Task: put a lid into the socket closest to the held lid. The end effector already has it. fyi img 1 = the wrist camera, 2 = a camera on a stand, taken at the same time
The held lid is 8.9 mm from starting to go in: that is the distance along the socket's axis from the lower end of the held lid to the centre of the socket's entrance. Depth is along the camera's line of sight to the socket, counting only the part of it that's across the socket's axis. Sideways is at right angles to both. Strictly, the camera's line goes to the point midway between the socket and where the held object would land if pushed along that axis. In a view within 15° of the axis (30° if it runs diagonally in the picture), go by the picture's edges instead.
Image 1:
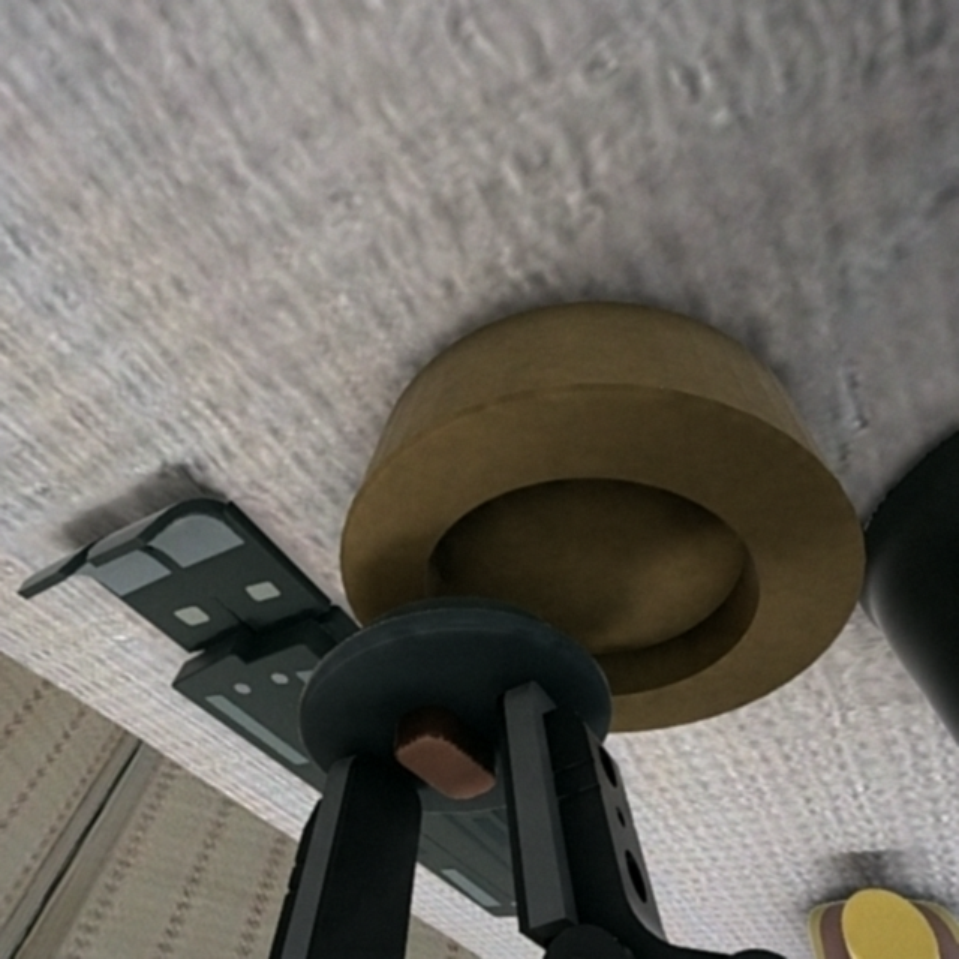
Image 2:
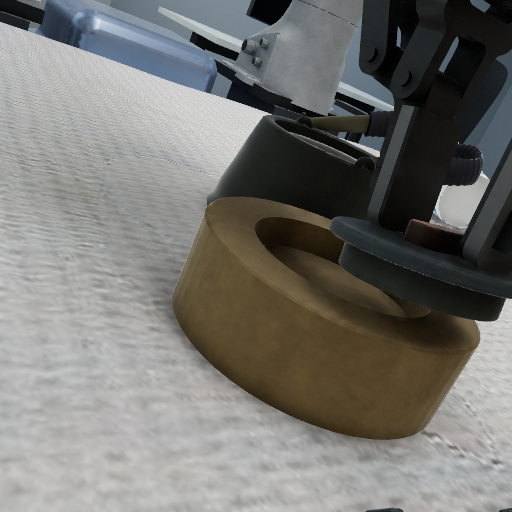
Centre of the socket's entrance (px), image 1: [584, 605]
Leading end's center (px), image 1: [456, 678]
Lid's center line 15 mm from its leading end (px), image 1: [457, 744]
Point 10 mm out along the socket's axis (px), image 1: [586, 647]
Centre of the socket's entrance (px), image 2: [343, 262]
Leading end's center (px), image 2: [415, 288]
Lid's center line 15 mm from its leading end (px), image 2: [433, 241]
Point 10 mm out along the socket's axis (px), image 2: [356, 237]
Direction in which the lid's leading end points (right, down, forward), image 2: [-0.29, 0.93, 0.20]
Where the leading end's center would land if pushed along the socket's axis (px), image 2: [401, 312]
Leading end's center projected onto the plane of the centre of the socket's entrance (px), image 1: [462, 643]
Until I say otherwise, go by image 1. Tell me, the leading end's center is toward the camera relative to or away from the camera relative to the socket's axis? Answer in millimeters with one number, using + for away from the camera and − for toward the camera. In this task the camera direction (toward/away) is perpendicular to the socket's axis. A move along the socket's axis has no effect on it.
+16.5
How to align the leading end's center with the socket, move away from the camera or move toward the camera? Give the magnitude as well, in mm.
Toward, 16.5 mm
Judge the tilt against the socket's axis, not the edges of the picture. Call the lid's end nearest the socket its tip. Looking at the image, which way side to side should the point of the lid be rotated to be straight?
Right
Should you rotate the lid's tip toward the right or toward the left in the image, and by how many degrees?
Toward the right, 9°
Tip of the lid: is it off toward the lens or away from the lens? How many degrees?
Away from the lens, 5°
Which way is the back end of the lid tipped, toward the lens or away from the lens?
Toward the lens
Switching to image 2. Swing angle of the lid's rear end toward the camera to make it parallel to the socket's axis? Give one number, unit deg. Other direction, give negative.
+7
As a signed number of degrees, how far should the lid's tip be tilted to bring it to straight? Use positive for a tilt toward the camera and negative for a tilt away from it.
-7°
